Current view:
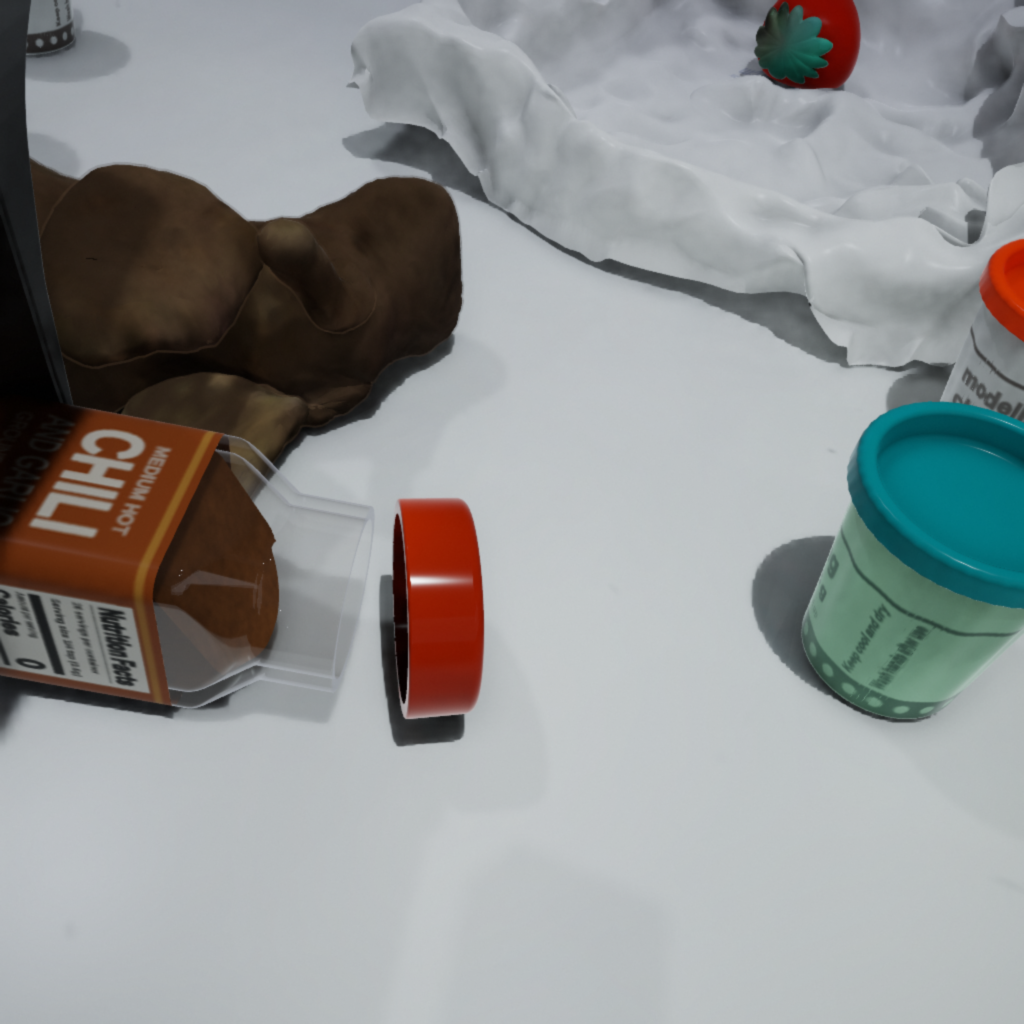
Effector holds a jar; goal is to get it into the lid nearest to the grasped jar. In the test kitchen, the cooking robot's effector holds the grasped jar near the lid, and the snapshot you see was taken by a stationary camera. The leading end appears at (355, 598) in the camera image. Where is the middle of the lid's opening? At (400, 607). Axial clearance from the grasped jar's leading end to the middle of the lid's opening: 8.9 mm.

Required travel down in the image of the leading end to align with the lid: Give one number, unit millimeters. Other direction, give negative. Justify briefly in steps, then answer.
Leading end at (355, 598), lid at (400, 607)
Gap along the axis ≈ 8.9 mm
Pushed straight in, it lands at (400, 596)
Its miss has a component of 11.1 px up in the image
Scale that way ≈ 5.0 px/mm
Offset = 11.1 / 5.0 = 2.2 mm
So: 2.2
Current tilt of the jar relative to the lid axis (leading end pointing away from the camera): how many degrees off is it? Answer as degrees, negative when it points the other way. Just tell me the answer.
-7
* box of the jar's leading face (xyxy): [333, 506, 375, 693]
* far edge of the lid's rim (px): (395, 607)
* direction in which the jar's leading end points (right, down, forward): [0.98, 0.18, 0.04]
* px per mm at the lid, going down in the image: 5.0
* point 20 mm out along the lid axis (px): (298, 613)
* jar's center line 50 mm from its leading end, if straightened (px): (90, 612)
